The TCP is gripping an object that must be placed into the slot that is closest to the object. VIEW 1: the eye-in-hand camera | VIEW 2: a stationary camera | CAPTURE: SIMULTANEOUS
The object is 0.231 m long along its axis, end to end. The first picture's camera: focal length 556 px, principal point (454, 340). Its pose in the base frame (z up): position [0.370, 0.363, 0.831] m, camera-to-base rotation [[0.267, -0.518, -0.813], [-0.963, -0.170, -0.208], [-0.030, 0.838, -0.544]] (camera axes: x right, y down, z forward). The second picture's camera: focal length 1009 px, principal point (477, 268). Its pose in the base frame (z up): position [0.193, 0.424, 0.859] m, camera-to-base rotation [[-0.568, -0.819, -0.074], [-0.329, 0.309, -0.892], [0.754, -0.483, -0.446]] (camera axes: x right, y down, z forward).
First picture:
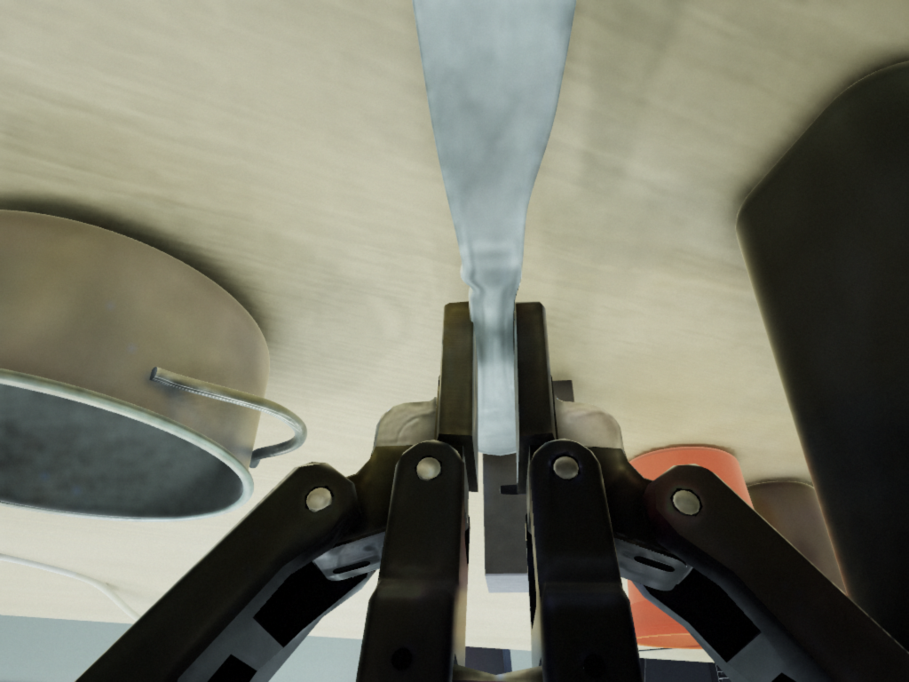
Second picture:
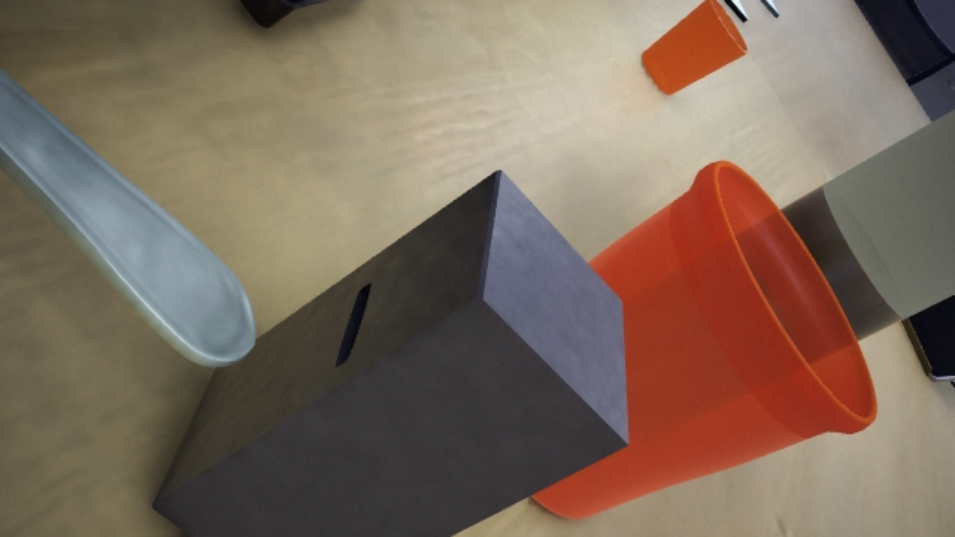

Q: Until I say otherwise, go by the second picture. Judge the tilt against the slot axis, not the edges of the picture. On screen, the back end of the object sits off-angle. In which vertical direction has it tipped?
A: Up
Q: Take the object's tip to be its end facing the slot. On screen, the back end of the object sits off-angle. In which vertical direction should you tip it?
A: Down
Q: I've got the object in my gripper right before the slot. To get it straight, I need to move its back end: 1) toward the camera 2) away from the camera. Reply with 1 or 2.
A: 2
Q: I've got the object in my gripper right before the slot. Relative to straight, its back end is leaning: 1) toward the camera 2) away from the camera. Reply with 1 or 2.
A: 1
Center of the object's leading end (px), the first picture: (499, 452)
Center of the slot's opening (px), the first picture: (528, 489)
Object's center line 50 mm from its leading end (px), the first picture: (497, 394)
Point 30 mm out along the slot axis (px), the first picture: (530, 459)
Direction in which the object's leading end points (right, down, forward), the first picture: [0.08, 0.50, 0.86]
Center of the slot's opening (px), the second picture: (354, 323)
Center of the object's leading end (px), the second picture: (248, 349)
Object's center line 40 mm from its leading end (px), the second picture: (51, 163)
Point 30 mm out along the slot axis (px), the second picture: (218, 198)
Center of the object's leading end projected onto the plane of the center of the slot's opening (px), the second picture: (297, 391)
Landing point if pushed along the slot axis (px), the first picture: (500, 462)
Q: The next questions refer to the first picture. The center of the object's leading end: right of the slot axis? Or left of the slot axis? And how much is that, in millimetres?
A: Left, 10.4 mm
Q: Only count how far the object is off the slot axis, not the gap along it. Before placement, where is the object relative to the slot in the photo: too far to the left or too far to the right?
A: It's too far to the left.
